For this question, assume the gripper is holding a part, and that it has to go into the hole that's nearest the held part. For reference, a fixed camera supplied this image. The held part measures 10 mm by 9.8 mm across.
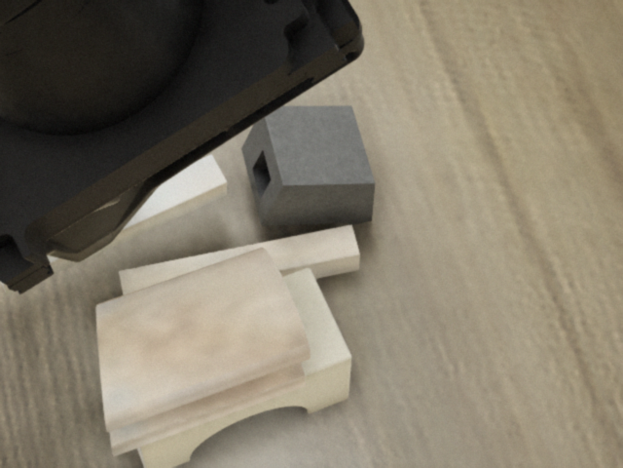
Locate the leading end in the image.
[219, 174]

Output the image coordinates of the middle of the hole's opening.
[261, 174]

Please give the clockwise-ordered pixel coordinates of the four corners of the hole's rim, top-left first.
[262, 149], [270, 179], [260, 199], [252, 169]

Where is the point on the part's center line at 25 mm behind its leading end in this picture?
[141, 210]

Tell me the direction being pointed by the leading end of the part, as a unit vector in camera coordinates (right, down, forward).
[0.88, -0.42, 0.22]

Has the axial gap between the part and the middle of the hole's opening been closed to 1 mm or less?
no

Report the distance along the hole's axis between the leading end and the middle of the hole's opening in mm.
10.9 mm

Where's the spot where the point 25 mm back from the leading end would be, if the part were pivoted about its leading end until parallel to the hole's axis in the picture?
[136, 176]

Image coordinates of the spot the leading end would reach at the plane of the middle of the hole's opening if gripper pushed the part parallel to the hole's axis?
[254, 173]

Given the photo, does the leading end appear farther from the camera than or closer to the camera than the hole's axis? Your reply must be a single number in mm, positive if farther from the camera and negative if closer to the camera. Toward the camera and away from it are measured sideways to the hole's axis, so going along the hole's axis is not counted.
+5.5

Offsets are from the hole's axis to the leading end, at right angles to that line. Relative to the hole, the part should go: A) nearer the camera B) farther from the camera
A

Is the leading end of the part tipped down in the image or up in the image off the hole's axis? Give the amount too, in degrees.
up, 23 degrees

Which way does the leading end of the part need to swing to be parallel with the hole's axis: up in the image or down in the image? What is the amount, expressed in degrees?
down, 23 degrees

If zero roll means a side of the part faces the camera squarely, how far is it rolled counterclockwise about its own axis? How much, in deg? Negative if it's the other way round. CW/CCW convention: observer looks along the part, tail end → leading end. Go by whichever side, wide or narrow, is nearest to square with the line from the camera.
+22

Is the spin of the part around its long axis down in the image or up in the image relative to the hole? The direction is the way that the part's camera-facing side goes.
down

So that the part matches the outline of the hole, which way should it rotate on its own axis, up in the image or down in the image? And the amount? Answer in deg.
up, 5 degrees

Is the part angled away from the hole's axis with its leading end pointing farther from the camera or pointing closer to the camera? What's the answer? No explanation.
closer

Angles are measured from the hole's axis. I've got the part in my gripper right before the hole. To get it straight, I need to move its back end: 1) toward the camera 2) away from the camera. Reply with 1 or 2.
1

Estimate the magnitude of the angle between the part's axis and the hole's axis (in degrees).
24 degrees
